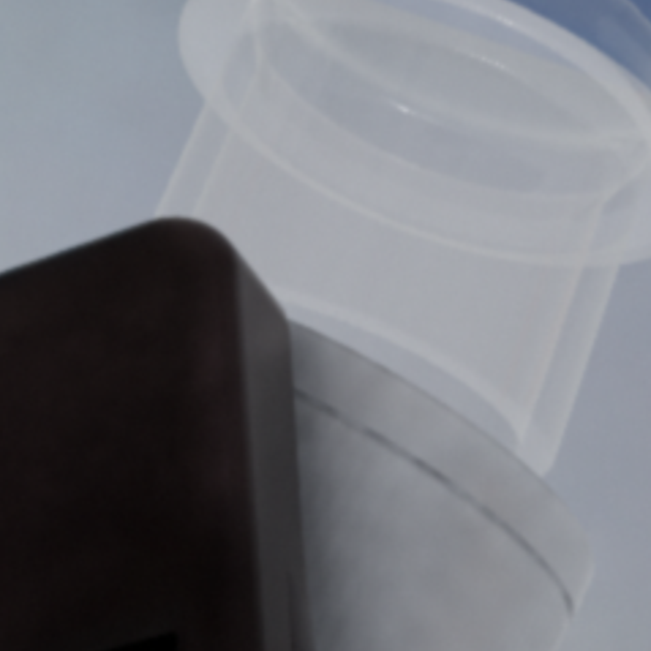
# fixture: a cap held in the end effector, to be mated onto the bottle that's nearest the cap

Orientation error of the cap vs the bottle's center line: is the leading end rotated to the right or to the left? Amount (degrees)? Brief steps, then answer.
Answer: Leading end at (317, 433)
10 mm back along its center line: (232, 598)
If it were straight, that would be at (249, 606)
The difference has a component of 19.1 px to the left
At about 19.13 px/mm, that's 19.1 / 19.13 = 1.0 mm
Its rear end leans asin(1.0 / 10) = 6° that way, so its leading end points to the right
Answer: 6° right
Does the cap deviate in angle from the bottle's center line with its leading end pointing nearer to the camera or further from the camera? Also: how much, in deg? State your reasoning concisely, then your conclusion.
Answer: Leading end at (317, 433)
10 mm back along its center line: (232, 598)
If it were straight, that would be at (249, 606)
The difference has a component of 0.3 px further from the camera
At about 3.69 px/mm, that's 0.3 / 3.69 = 0.1 mm
Its rear end leans asin(0.1 / 10) = 1° that way, so its leading end points nearer to the camera
Answer: 1° nearer
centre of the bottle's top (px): (329, 387)
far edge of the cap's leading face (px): (291, 499)
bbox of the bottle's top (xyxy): [117, 271, 554, 491]
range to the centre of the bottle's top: 11.2 cm
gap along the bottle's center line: 2.6 mm
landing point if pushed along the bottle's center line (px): (333, 390)
